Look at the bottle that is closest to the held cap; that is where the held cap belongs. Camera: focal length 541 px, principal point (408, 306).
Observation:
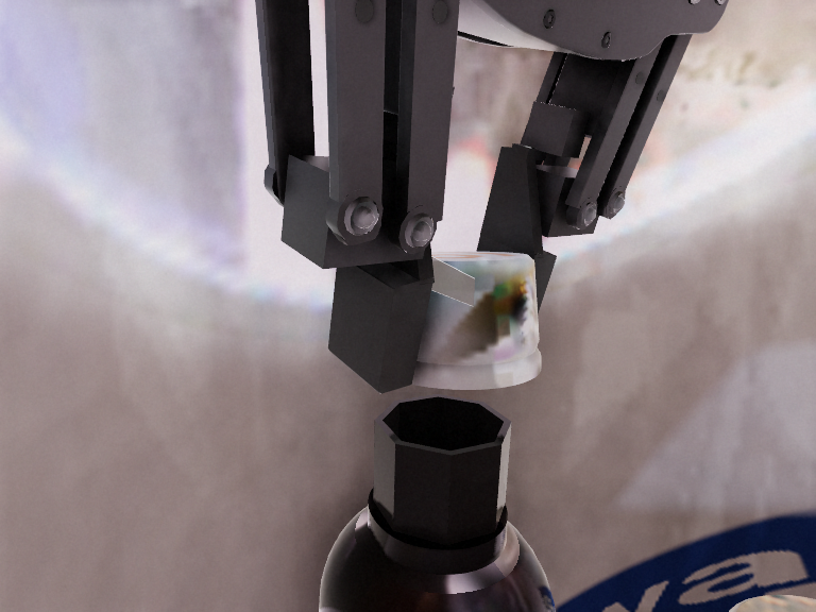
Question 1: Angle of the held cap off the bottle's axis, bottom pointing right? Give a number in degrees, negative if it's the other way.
3.2

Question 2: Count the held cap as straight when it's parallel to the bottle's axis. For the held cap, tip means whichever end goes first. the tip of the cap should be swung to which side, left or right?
left

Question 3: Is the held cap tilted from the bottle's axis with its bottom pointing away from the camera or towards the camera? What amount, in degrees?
3.1° towards

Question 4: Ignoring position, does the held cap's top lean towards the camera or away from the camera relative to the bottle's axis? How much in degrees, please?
3.1° away

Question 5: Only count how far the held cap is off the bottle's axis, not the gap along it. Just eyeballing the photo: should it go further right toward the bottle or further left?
It should go further left.

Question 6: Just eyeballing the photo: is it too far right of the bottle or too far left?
It's too far right.

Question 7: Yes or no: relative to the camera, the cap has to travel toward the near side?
Yes

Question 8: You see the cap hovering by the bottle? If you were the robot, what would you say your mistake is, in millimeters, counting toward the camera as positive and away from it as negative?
-2.6 mm
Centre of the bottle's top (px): (444, 420)
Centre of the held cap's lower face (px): (456, 364)
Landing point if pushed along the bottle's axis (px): (454, 415)
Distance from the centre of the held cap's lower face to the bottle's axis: 3.3 mm
